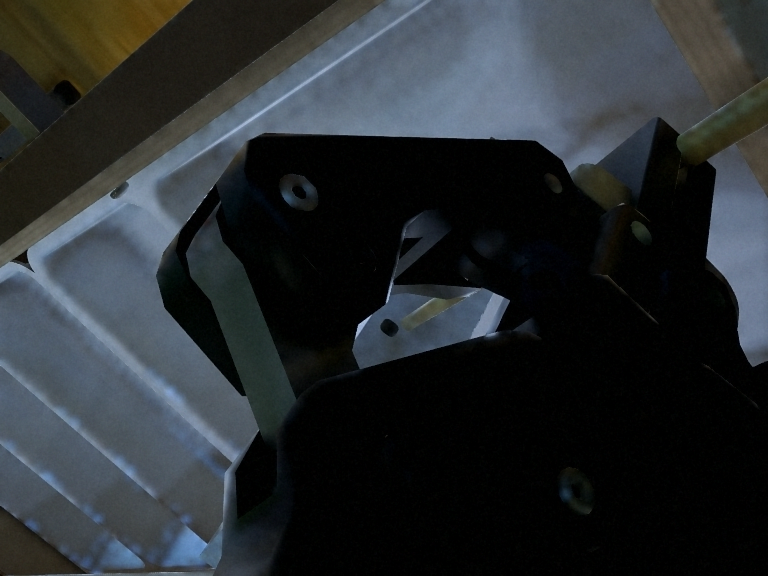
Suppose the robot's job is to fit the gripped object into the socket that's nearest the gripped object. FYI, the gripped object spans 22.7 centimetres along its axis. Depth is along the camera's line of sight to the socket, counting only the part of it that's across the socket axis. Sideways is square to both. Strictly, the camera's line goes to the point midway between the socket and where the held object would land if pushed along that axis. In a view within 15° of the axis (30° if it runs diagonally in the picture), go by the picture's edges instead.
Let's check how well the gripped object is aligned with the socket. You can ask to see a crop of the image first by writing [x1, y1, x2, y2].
[360, 260, 470, 370]
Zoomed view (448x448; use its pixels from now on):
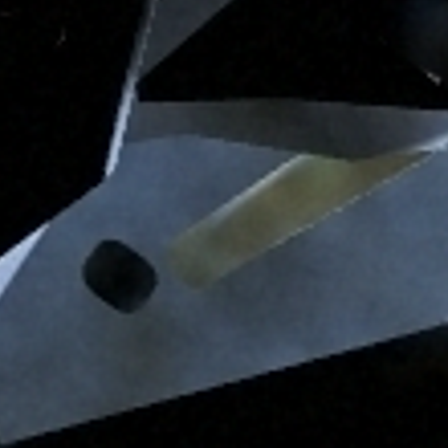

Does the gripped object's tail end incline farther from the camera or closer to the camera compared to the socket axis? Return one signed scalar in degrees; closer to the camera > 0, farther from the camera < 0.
6

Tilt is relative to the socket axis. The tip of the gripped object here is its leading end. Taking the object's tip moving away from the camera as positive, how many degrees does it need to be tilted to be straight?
-6°

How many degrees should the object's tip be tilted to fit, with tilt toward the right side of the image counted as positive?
10°

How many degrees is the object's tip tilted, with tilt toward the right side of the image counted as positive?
-10°

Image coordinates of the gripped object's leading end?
(192, 260)

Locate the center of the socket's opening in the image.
(119, 276)

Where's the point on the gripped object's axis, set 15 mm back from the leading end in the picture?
(291, 198)

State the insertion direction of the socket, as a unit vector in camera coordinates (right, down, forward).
[-0.39, 0.50, 0.77]

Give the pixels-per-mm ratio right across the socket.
13.1

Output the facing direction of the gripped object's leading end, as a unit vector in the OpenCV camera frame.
[-0.46, 0.33, 0.83]

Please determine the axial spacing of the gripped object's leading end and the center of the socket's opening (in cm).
0.45 cm

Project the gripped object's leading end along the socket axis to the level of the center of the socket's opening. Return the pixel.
(167, 288)

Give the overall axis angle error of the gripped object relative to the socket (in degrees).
11°
